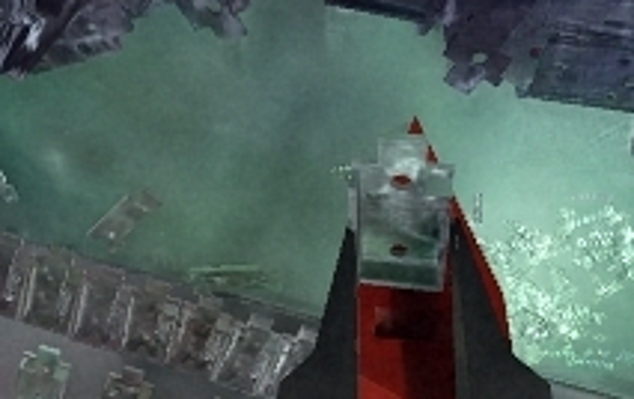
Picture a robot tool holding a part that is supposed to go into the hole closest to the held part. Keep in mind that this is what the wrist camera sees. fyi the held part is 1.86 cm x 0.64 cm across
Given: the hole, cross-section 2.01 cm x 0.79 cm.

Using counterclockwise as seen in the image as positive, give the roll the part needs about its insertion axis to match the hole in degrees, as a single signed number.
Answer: 5
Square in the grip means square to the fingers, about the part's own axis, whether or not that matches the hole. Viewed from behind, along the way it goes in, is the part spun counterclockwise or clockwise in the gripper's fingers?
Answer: clockwise
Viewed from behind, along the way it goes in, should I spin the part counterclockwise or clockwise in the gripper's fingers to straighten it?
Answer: counterclockwise
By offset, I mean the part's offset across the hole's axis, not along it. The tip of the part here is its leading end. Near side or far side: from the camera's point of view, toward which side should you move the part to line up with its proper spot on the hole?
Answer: Near side
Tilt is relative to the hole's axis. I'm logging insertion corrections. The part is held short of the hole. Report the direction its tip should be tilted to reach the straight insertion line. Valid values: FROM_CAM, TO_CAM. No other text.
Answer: TO_CAM
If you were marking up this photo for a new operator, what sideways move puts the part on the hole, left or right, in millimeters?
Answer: Right, 5.5 mm
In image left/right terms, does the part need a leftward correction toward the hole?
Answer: No
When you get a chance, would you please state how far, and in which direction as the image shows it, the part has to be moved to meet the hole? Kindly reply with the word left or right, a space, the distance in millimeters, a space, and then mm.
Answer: right 5.5 mm
